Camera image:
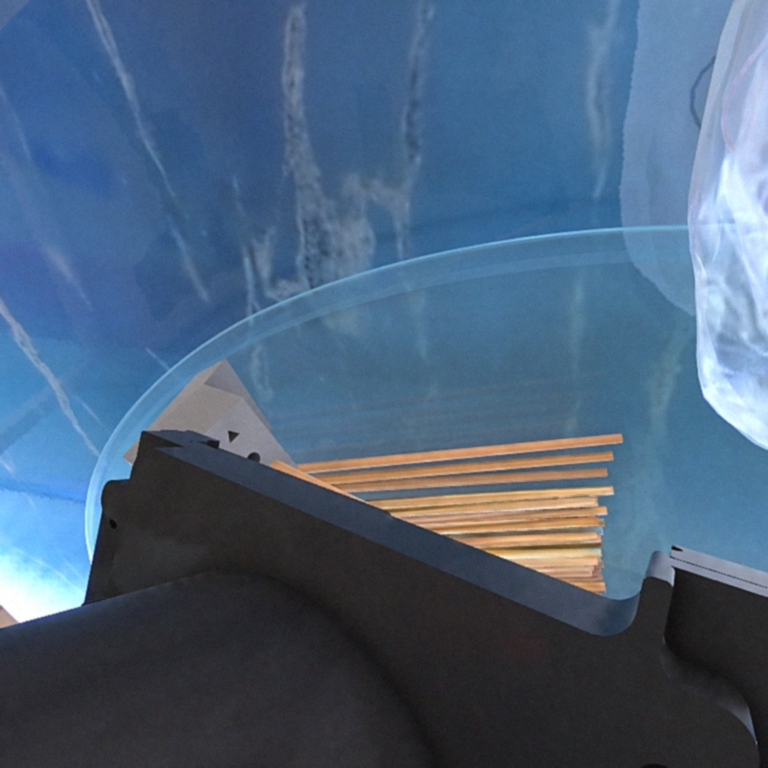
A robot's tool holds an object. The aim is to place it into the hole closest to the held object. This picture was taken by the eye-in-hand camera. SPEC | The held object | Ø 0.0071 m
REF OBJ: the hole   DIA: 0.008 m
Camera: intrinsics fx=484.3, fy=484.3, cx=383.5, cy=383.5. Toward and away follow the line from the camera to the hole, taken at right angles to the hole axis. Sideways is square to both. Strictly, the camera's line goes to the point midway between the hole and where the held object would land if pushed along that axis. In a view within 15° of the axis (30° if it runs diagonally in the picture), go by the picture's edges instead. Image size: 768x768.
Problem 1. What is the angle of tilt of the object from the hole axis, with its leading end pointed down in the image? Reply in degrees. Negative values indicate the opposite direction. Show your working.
Leading end at (275, 466)
10 mm back along its center line: (286, 472)
If it were straight, that would be at (286, 472)
The difference has a component of 0.0 px down in the image
At about 2.11 px/mm, that's 0.0 / 2.11 = 0.0 mm
Its tail end leans asin(0.0 / 10) = 0° that way
Final answer: 0
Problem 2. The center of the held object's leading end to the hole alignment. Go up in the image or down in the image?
down
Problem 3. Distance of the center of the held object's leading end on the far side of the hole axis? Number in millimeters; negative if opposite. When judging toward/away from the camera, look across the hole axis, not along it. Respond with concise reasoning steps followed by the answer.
Leading end at (275, 466), hole at (253, 459)
Gap along the axis ≈ 15.1 mm
Pushed straight in, it lands at (259, 459)
Its miss has a component of 5.1 px away from the camera
Scale that way ≈ 1.59 px/mm
Offset = 5.1 / 1.59 = 3.2 mm
Final answer: 3.2
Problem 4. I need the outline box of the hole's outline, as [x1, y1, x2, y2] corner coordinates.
[246, 452, 260, 467]
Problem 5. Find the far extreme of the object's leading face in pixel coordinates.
(280, 469)
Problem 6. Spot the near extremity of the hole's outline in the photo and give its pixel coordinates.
(247, 456)
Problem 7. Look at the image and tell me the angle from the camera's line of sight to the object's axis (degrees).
37
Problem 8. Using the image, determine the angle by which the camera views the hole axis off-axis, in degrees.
35
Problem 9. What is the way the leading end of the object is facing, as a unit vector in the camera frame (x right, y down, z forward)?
[-0.70, -0.15, 0.70]
